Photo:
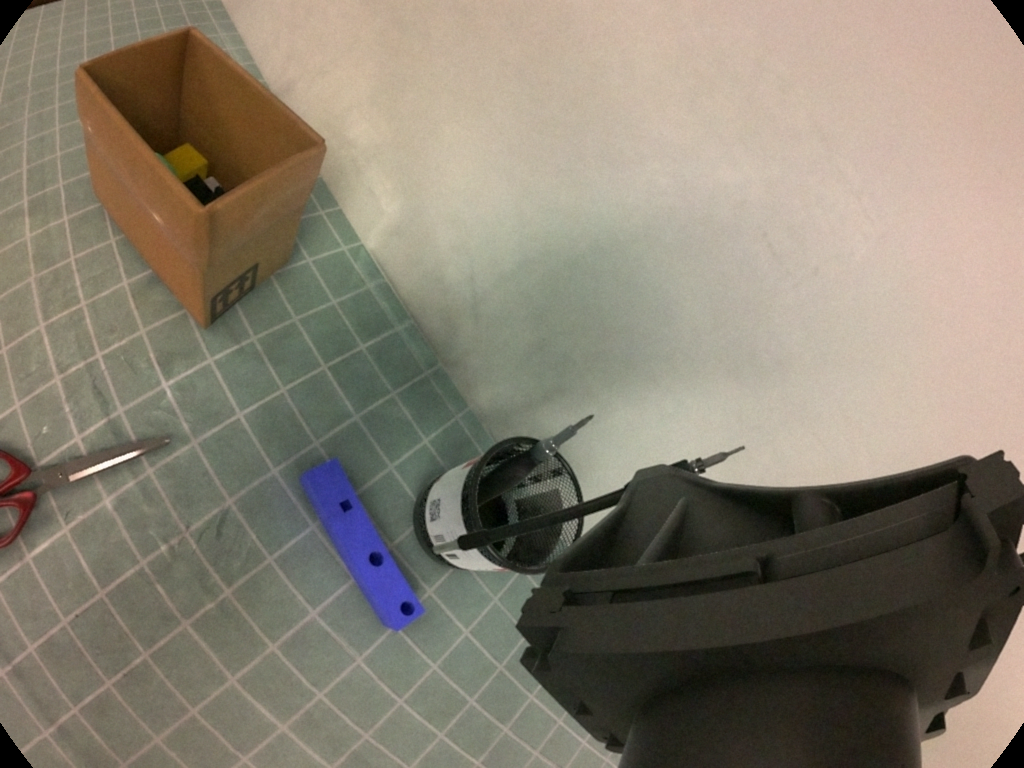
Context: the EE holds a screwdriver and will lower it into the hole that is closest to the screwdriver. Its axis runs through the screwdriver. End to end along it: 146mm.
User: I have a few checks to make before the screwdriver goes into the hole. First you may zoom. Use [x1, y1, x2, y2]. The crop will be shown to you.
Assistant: [340, 470, 500, 630]
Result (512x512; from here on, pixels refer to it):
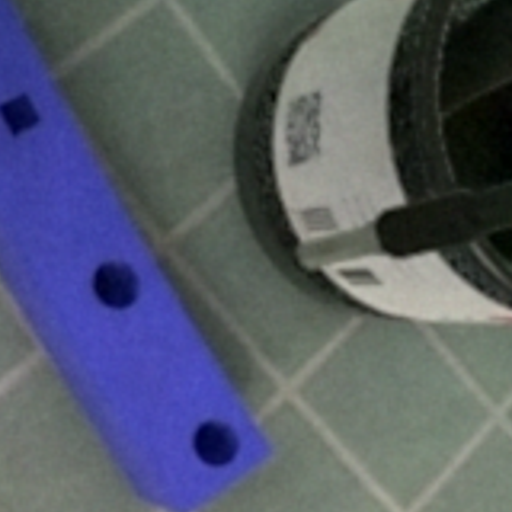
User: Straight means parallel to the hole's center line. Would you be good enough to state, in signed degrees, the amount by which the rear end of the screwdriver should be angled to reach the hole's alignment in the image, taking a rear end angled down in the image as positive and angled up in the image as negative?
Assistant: +8°
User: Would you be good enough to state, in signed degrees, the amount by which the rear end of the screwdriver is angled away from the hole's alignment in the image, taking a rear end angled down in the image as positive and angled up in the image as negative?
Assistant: -8°
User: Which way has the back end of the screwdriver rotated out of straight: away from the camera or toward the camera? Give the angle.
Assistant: Away from the camera, 27°
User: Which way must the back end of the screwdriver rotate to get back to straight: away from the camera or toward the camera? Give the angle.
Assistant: Toward the camera, 27°
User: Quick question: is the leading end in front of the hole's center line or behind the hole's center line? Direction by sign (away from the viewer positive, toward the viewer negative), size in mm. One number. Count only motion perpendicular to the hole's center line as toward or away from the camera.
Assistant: 2.4
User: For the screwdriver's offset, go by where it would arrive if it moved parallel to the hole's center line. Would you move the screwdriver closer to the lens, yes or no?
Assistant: Yes
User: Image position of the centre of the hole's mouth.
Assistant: (116, 284)
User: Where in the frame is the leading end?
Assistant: (304, 255)
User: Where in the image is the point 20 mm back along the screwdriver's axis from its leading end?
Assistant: (411, 228)
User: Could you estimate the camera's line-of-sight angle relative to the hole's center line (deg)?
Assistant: 18
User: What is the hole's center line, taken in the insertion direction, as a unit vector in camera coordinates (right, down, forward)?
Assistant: [-0.59, 0.36, 0.73]
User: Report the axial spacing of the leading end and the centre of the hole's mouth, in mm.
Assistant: 84.9
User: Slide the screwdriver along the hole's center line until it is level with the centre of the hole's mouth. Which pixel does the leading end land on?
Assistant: (126, 264)
